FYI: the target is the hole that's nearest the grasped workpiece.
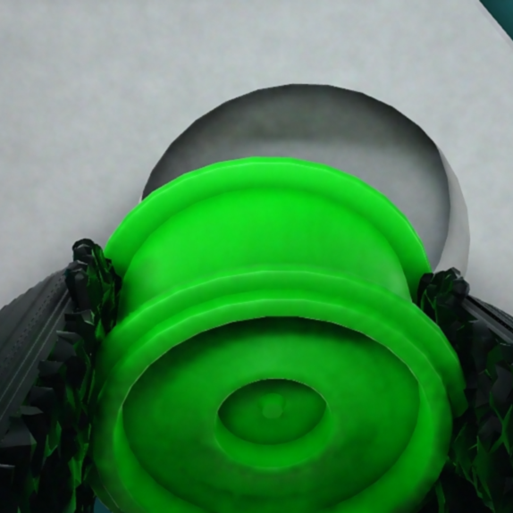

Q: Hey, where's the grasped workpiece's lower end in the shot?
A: [263, 297]
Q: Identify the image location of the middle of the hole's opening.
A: [302, 251]
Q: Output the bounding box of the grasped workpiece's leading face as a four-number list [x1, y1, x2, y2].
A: [95, 149, 427, 422]
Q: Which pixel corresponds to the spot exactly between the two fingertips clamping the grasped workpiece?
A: [262, 325]
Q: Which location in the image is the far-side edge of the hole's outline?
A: [319, 399]
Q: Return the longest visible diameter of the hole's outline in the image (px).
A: 337
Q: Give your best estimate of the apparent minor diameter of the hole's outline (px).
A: 314
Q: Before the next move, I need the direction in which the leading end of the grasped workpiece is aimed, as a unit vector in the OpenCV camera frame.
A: [-0.08, -0.55, 0.83]
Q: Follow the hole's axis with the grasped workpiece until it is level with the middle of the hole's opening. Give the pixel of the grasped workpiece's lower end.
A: [261, 255]
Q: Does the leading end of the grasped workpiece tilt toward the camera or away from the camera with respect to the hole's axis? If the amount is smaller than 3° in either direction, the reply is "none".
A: toward
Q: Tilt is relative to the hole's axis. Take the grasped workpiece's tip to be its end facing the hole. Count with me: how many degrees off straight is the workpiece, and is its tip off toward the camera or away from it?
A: 13 degrees, toward the camera.
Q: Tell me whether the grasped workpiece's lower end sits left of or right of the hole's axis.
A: left
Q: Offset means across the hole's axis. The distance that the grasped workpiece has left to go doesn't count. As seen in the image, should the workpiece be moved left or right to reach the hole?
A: Right
